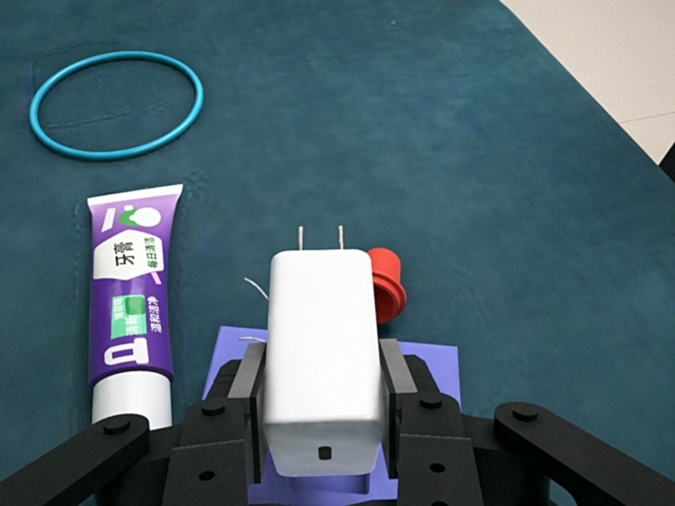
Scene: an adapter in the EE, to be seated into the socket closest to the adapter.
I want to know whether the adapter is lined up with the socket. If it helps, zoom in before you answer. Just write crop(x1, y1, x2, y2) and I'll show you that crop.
crop(160, 206, 460, 506)
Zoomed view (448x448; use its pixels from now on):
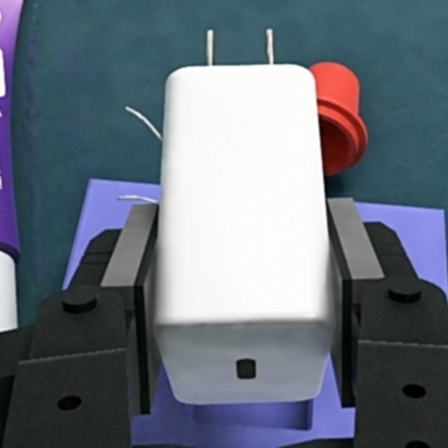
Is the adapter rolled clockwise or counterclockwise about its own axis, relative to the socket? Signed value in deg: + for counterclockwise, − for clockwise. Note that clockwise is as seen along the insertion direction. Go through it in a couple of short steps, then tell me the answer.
Across its lower end, its midline runs from (187, 287) to (303, 284)
Matched to the socket, that would run from (188, 280) to (303, 290)
So it's rolled about 7° counterclockwise
Answer: 7
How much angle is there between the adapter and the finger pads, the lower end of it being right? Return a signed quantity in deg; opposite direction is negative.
0
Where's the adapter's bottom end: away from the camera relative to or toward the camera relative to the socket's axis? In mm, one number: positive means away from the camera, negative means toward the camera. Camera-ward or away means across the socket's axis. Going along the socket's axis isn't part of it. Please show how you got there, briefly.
Lower end at (245, 285), socket at (257, 319)
Gap along the axis ≈ 34.6 mm
Pushed straight in, it lands at (245, 335)
Its miss has a component of 16.0 px toward the camera
Scale that way ≈ 3.81 px/mm
Offset = 16.0 / 3.81 = 4.2 mm
Answer: -4.2
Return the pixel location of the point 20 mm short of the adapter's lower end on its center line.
(244, 248)
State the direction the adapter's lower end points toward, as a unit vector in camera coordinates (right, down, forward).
[-0.01, 0.60, 0.80]
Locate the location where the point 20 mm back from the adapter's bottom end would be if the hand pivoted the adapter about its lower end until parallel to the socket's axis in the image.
(245, 249)
